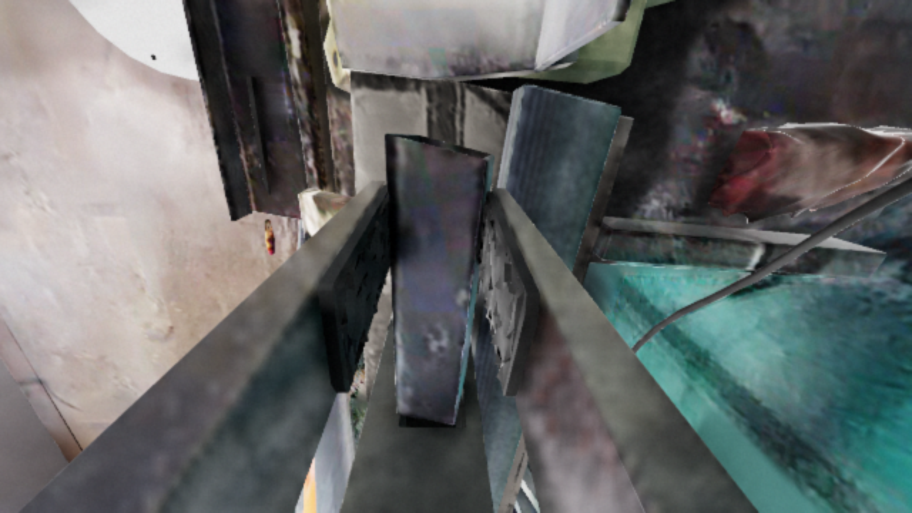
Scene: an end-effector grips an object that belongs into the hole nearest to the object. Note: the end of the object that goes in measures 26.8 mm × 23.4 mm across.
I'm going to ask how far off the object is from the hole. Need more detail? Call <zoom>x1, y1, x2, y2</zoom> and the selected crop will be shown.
<zoom>230, 130, 580, 480</zoom>
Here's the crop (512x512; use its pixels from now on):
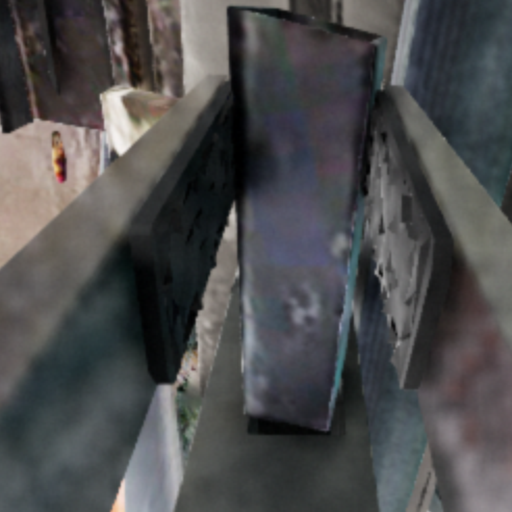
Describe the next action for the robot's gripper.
Twist the object 13 deg counterclockwise, as seen from its rear end. Then guide it straight in.
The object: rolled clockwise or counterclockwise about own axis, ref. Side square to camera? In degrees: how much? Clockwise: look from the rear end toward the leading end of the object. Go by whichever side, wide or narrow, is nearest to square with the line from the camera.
clockwise, 12 deg
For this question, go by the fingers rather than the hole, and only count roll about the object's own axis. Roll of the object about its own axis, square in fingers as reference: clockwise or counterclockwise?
clockwise
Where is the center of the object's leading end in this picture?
[299, 383]
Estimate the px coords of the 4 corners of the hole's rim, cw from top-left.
[258, 350], [339, 352], [346, 435], [246, 434]
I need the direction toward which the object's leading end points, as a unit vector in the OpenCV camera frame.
[-0.07, 0.93, 0.37]
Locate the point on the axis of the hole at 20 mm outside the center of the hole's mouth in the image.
[301, 330]
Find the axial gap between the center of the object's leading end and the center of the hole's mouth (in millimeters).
2 mm
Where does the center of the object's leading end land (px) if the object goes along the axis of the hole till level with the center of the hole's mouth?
[298, 388]
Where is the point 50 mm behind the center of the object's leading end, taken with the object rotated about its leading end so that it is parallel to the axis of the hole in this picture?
[308, 219]
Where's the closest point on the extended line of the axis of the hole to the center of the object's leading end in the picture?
[298, 383]
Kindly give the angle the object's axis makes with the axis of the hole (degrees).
1 deg
